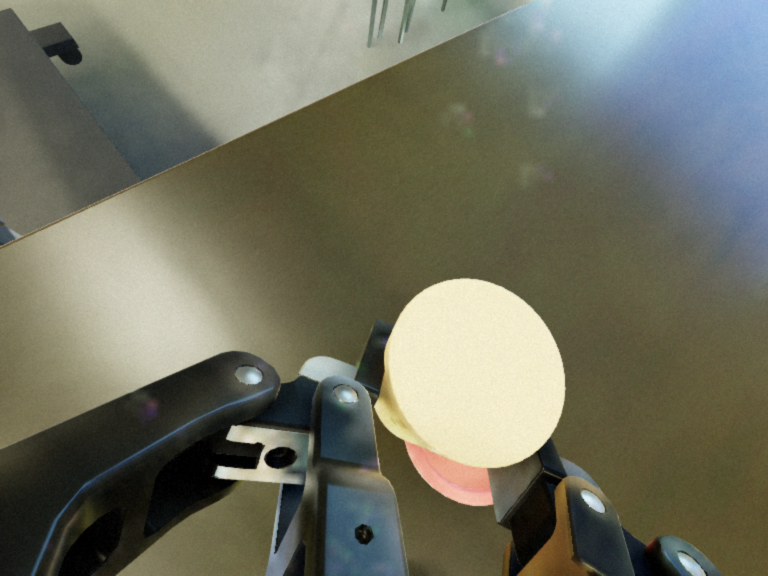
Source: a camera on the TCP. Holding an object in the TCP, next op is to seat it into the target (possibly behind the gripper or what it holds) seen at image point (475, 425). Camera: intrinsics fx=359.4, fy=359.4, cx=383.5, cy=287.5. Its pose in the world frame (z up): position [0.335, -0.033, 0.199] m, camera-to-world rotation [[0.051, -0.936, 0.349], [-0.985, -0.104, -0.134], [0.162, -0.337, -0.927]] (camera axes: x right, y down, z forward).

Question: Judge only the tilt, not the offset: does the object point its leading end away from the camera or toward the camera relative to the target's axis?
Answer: toward
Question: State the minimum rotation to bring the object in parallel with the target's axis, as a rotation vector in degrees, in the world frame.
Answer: [-2, -3, 0]
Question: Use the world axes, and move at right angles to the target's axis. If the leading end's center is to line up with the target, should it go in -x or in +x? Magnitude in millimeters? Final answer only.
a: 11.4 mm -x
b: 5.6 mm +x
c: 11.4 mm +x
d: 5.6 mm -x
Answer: a
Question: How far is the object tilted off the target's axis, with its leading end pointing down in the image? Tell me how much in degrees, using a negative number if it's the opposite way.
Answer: 2
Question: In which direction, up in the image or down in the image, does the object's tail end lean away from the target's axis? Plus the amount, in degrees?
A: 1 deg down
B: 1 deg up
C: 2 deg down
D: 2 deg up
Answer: D
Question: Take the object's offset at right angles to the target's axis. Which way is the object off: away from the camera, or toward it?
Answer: toward
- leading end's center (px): x=420, y=389
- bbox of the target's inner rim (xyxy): [417, 364, 531, 492]
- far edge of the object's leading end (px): x=466, y=386
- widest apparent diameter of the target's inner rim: 130 px
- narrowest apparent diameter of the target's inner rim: 111 px
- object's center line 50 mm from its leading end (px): x=476, y=365
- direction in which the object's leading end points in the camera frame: [-0.19, 0.38, 0.91]
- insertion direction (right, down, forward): [-0.16, 0.34, 0.93]
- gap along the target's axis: 3.1 mm
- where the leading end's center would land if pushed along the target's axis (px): x=418, y=390
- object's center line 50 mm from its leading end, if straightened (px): x=471, y=374
